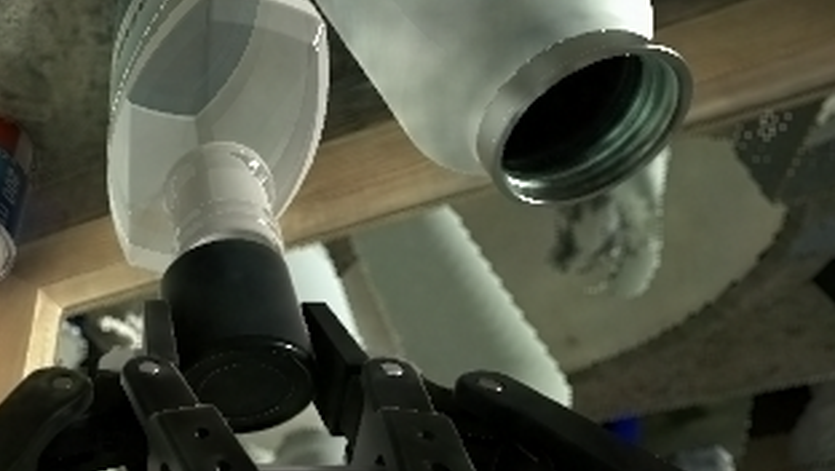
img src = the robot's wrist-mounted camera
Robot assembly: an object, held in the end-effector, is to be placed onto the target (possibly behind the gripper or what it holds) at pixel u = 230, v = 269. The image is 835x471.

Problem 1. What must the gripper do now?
Move the object 3 mm right and 2 mm toward the camera. Then slide it straight on.
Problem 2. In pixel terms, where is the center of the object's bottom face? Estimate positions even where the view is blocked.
[224, 289]
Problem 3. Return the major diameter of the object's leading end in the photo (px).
133 px
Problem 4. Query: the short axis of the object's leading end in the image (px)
94 px
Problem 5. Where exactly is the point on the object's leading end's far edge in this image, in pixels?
[232, 332]
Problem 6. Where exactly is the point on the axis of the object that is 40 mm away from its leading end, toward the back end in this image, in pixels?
[242, 391]
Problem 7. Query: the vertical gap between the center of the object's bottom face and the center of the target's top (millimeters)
6 mm
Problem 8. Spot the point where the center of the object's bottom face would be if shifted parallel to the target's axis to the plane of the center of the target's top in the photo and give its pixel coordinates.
[221, 275]
